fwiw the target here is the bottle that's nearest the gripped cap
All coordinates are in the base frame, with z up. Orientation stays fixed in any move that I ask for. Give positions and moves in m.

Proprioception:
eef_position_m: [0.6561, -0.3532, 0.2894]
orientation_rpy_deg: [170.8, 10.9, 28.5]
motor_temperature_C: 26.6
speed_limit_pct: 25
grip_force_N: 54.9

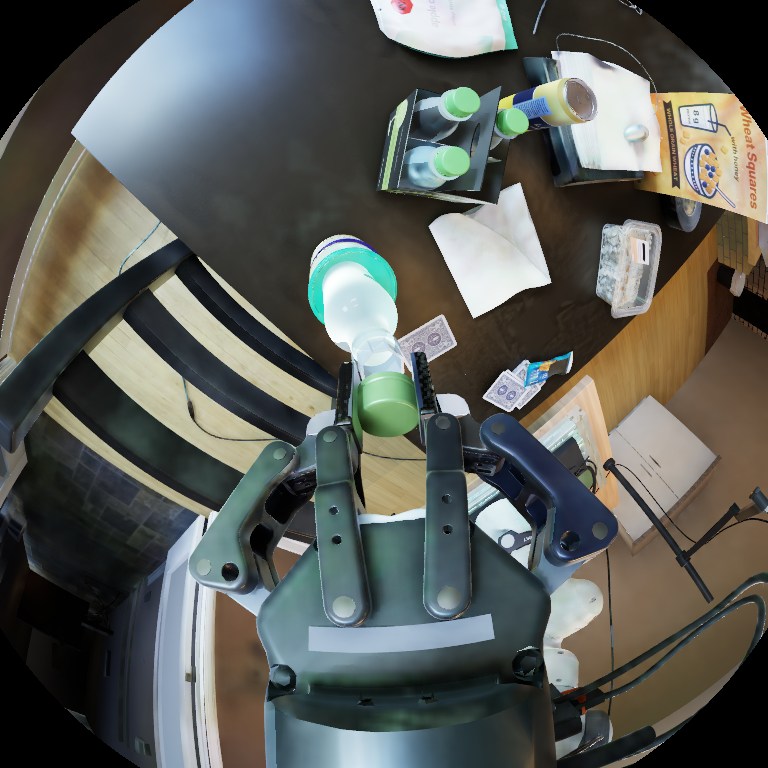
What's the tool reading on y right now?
-0.3532 m
